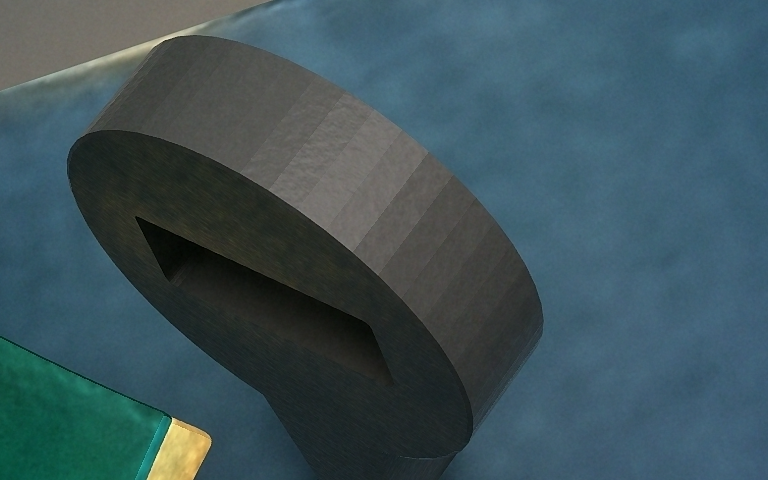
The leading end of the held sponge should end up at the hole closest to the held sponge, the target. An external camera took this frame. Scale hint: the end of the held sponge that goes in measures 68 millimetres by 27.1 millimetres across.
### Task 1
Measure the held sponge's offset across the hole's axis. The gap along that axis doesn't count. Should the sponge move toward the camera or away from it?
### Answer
toward
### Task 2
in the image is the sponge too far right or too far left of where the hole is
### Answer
too far left
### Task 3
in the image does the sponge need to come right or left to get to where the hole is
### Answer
right
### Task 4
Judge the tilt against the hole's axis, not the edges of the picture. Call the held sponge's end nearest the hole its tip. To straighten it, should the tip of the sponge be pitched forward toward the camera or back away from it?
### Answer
The tip should be pitched back away from the camera.
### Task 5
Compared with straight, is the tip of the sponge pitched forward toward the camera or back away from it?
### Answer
The tip is pitched forward toward the camera.
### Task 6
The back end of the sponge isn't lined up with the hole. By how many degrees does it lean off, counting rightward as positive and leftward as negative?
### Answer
+11.4°
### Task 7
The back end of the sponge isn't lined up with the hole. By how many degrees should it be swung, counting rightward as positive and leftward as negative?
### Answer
-11.4°
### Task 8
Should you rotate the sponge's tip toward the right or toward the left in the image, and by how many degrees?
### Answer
Toward the right, 11.4°
